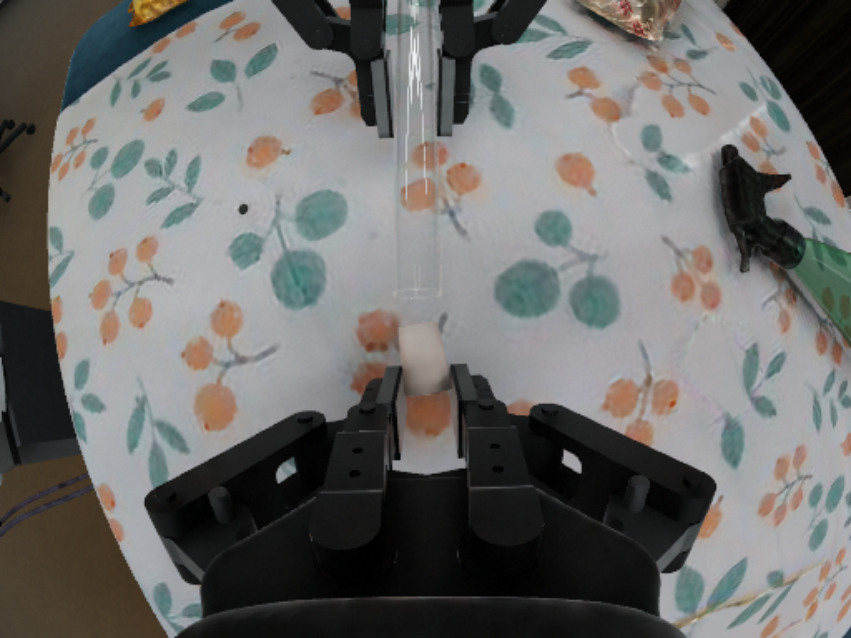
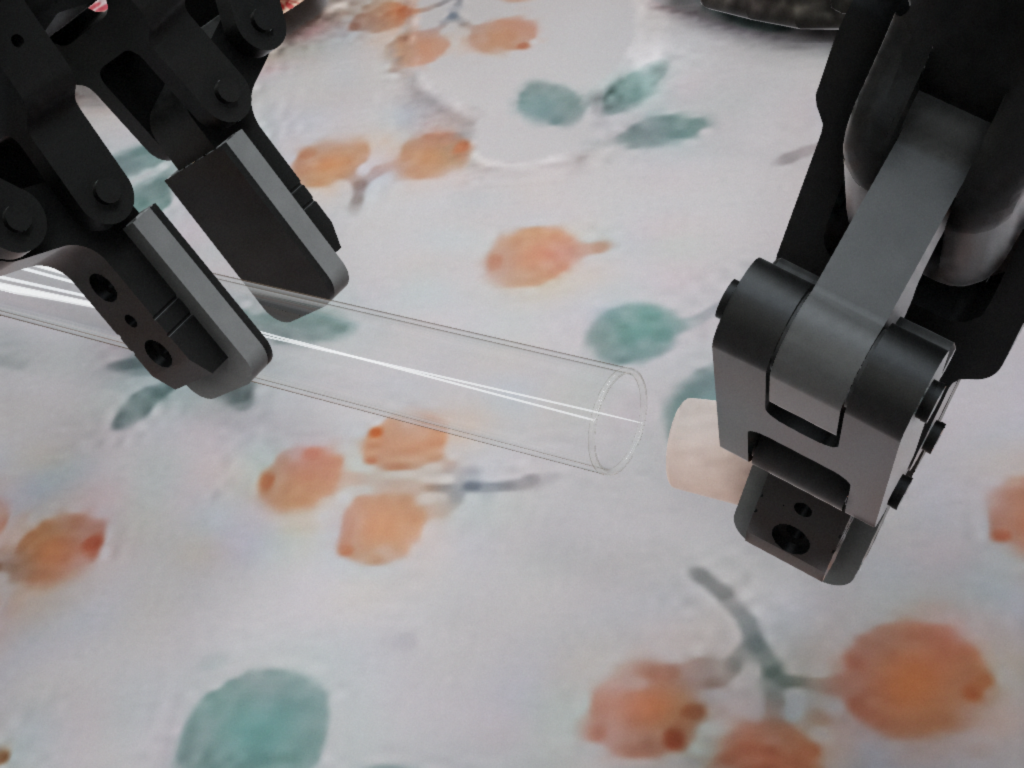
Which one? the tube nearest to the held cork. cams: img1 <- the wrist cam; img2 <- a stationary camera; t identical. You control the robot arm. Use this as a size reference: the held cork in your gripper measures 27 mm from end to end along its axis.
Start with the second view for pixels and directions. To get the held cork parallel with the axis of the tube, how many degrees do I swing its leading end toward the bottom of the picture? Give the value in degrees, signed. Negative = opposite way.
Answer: -3
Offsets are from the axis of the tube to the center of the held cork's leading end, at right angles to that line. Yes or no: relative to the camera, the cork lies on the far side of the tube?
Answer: Yes
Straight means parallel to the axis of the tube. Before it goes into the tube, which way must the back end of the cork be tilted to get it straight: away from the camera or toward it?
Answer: The back end must be tilted 8° toward the camera.
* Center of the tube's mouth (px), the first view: (417, 294)
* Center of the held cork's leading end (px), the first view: (417, 324)
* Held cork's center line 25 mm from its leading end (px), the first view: (427, 386)
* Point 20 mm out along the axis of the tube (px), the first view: (418, 345)
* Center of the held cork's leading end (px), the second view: (680, 442)
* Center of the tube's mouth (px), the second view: (621, 422)
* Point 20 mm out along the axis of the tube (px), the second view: (722, 447)
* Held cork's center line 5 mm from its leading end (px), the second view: (707, 447)
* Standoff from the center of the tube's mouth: 11.7 mm
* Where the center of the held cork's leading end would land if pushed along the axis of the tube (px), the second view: (621, 428)
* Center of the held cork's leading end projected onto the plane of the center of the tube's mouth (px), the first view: (417, 295)
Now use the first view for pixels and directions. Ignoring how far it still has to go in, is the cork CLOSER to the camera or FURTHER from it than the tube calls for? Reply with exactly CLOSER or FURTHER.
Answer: FURTHER
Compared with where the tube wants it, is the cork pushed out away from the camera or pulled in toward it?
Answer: Pushed out
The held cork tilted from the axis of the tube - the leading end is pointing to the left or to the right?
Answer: Left
